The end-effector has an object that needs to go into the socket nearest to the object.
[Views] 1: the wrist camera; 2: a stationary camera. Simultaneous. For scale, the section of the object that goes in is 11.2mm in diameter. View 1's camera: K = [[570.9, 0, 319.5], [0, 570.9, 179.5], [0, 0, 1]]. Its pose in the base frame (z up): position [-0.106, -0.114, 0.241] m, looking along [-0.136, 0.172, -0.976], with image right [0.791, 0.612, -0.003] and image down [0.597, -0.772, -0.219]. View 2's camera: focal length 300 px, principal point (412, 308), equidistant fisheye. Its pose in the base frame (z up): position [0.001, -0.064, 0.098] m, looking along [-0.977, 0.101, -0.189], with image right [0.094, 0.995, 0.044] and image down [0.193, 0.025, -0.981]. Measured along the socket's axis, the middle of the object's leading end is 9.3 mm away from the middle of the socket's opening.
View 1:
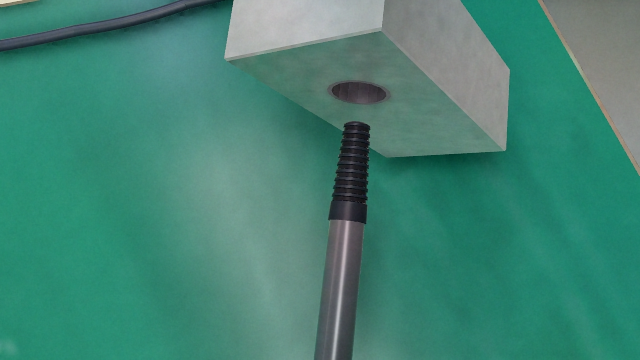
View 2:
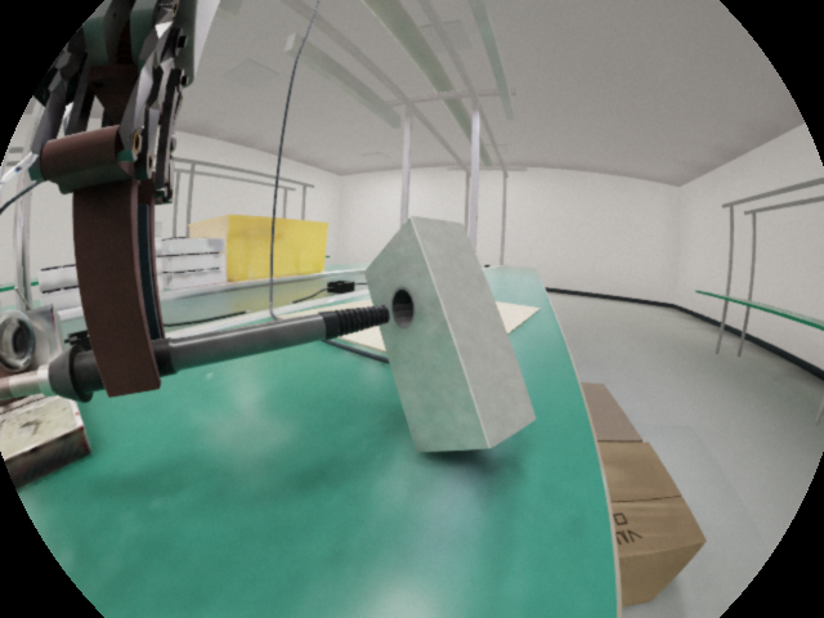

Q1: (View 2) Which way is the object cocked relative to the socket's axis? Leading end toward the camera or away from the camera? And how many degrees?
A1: toward, 1°
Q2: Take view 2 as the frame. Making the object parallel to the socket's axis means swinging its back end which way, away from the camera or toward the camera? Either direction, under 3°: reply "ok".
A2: ok
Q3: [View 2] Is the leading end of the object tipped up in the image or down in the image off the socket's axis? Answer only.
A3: up
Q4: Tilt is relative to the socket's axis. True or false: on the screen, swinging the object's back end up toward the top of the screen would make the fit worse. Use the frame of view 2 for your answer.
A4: False
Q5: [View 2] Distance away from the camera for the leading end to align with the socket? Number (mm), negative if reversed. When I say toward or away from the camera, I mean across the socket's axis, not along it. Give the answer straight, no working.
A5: 0.1
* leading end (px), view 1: (357, 123)
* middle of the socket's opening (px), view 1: (358, 93)
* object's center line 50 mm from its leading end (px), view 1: (340, 284)
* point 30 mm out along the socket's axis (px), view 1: (348, 186)
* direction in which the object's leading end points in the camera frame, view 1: [0.11, -0.98, 0.14]
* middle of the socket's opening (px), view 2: (402, 307)
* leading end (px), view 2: (386, 313)
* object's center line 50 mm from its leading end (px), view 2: (275, 335)
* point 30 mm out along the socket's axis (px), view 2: (343, 313)
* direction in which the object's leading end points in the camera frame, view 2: [0.80, -0.16, 0.58]
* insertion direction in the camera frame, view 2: [0.80, -0.08, 0.59]
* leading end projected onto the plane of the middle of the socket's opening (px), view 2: (403, 312)
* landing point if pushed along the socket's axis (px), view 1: (360, 95)
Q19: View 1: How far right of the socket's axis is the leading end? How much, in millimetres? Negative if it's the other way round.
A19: 0.5
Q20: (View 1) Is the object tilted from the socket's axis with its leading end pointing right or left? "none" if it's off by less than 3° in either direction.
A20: none
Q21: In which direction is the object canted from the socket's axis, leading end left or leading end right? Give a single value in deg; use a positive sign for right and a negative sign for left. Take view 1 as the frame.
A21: 0
